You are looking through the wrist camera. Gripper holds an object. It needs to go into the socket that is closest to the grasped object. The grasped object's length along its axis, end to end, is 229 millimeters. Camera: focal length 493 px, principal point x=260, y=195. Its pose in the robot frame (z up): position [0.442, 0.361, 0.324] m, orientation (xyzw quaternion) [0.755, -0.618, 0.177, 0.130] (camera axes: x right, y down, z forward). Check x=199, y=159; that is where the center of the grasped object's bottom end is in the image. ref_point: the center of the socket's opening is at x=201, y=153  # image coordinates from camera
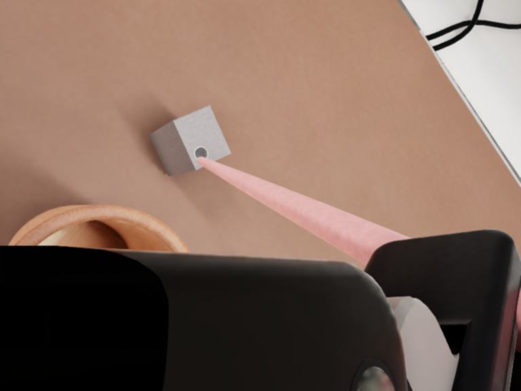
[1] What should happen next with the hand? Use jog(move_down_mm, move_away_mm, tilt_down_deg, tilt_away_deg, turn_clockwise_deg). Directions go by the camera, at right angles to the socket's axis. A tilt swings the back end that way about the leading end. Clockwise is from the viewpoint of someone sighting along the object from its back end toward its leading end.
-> jog(-3.0, 7.8, -9, 9, 0)
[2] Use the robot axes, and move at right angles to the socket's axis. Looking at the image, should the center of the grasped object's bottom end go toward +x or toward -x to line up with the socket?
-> +x
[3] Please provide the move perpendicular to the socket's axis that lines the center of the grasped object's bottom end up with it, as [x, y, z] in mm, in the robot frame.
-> [6.4, -5.3, 0.0]
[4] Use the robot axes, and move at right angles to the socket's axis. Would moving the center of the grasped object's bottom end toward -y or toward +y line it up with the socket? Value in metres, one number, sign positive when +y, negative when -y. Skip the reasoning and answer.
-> -0.005
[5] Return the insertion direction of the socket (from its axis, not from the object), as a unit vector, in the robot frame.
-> [0.00, 0.00, -1.00]
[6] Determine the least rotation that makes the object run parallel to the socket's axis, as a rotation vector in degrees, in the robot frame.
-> [4, 12, 0]
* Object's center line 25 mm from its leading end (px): x=210, y=165
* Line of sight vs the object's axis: 13°
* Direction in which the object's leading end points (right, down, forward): [-0.32, -0.17, 0.93]
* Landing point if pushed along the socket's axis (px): x=190, y=162
